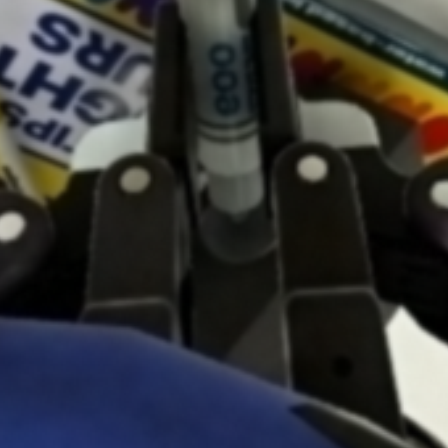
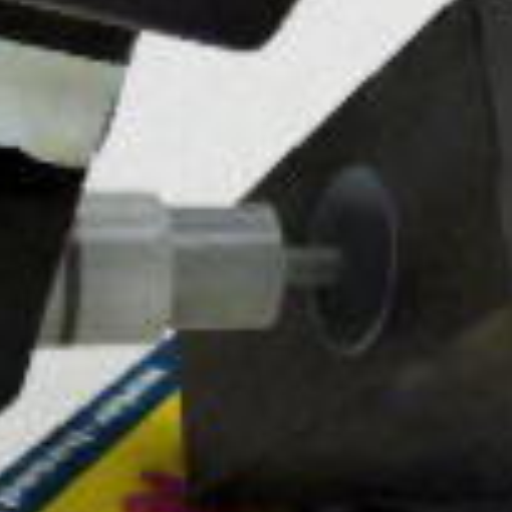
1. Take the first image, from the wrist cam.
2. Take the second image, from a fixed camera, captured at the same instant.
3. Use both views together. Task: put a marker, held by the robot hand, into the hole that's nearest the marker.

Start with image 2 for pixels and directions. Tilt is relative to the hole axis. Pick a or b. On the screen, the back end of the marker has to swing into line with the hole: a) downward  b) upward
b
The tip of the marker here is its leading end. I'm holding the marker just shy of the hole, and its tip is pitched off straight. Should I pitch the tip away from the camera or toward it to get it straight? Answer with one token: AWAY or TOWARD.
AWAY
